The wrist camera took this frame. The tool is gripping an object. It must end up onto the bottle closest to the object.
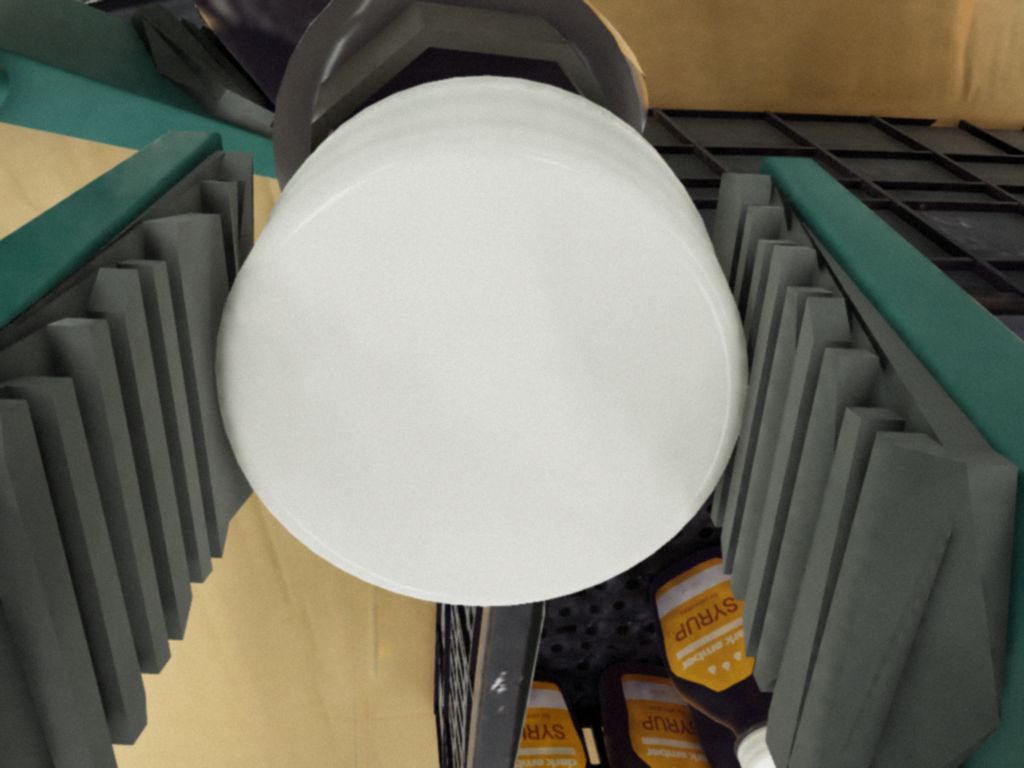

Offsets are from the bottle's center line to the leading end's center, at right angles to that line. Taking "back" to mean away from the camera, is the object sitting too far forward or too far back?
too far back

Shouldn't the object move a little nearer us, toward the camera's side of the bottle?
Yes

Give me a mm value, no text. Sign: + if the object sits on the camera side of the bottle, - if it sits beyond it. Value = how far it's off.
-5.2

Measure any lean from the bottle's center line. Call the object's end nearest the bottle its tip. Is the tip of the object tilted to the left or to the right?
The tip is tilted to the right.

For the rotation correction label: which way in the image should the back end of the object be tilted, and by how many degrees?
Right, 6°

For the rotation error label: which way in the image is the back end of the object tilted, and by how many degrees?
Left, 6°

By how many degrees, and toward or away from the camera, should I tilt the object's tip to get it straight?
2 degrees, toward the camera.

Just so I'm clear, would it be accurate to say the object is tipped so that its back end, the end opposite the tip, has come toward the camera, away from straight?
Yes

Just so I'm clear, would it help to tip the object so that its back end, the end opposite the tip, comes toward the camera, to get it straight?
No
